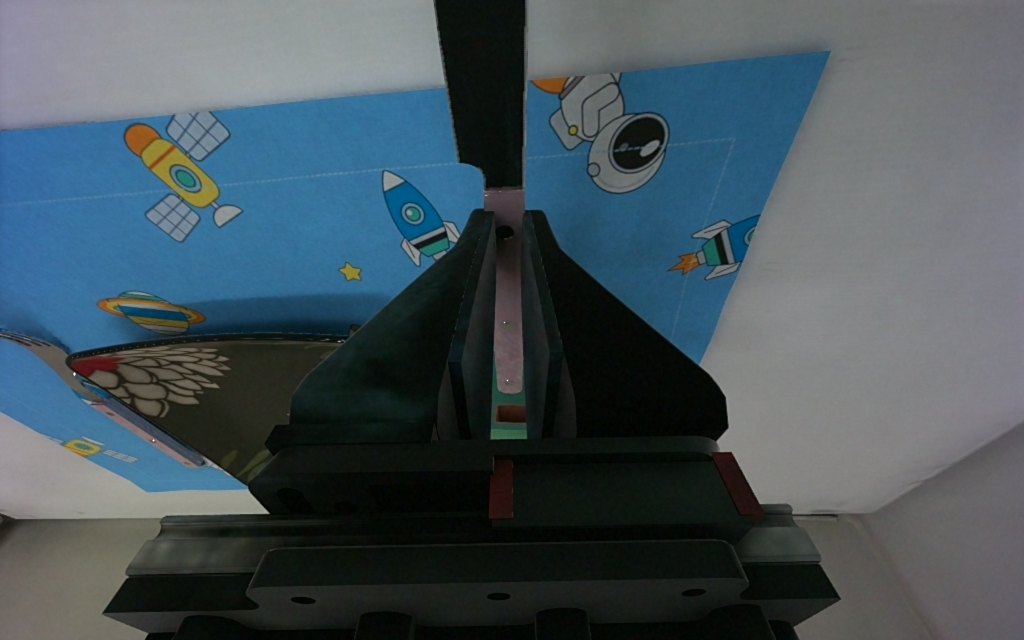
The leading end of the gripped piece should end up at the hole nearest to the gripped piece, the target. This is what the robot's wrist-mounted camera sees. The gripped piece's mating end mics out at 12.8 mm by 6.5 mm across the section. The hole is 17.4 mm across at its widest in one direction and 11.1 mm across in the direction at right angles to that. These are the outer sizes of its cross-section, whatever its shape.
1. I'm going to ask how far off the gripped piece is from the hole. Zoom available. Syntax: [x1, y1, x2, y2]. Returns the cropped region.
[450, 300, 580, 430]
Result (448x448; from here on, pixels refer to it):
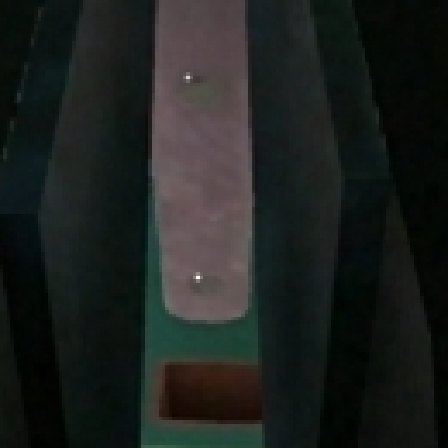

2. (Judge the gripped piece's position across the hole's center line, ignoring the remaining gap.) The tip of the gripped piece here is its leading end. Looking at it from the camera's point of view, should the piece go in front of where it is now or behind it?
front

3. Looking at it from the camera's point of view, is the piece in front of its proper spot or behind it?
behind

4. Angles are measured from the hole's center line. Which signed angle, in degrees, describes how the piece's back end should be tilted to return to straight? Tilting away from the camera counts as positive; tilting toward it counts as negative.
+8°

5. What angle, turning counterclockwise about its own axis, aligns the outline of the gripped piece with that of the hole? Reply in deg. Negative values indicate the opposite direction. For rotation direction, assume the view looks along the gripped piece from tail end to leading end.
-1

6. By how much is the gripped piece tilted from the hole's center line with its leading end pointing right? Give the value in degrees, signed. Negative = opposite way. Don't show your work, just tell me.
0
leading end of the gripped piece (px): [207, 305]
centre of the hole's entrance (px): [213, 392]
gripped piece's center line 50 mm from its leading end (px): [200, 108]
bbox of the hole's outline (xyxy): [158, 362, 266, 424]
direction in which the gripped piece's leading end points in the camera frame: [0.01, 0.63, 0.78]
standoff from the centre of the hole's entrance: 21.9 mm
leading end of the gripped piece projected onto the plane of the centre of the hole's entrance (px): [211, 384]
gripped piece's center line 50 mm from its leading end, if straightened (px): [198, 67]
